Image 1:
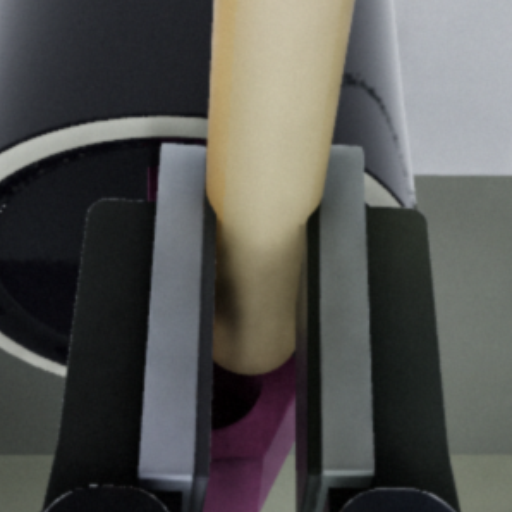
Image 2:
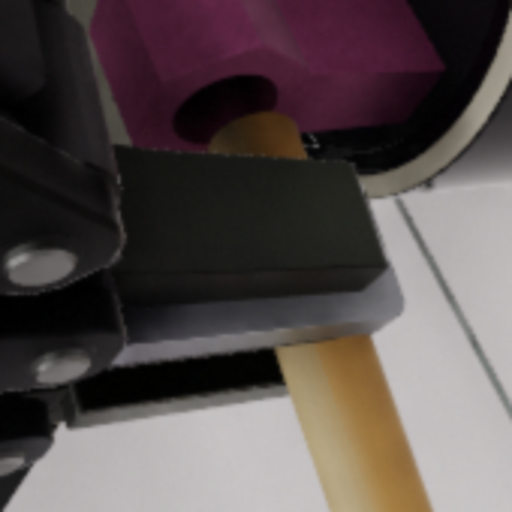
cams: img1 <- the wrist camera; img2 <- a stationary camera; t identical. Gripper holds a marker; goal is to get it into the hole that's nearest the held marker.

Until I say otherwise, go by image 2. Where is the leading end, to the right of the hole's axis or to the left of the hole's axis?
right
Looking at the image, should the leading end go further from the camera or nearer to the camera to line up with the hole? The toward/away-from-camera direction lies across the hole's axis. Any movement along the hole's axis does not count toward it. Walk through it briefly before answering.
Image 2: leading end at (252, 140), hole at (226, 110)
Image 1: leading end at (249, 328), hole at (205, 376)
Let g be the gap along the axis, d the offset away from image 2's camera, and s the offset to the right in image 2
s ≈ 1.6 mm
In image 2 it looks 5.4 mm out along the axis: 0.85 g + 0.52 d = 5.4
In image 1 it looks 5.8 mm across the axis (right is positive): 0.79 d - 0.61 s = 5.8
Solving: g = 1.1 mm, d = 8.6 mm
Final answer: nearer
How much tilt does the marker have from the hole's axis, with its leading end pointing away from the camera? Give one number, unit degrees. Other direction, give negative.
3
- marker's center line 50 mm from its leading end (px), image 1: (275, 83)
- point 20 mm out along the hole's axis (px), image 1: (205, 290)
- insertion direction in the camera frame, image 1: [-0.05, 0.59, 0.80]
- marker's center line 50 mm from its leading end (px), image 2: (371, 480)
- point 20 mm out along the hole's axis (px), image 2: (282, 236)
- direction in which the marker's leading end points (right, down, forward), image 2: [-0.33, -0.84, 0.42]
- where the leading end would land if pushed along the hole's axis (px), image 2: (250, 134)
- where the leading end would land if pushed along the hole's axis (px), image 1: (249, 332)
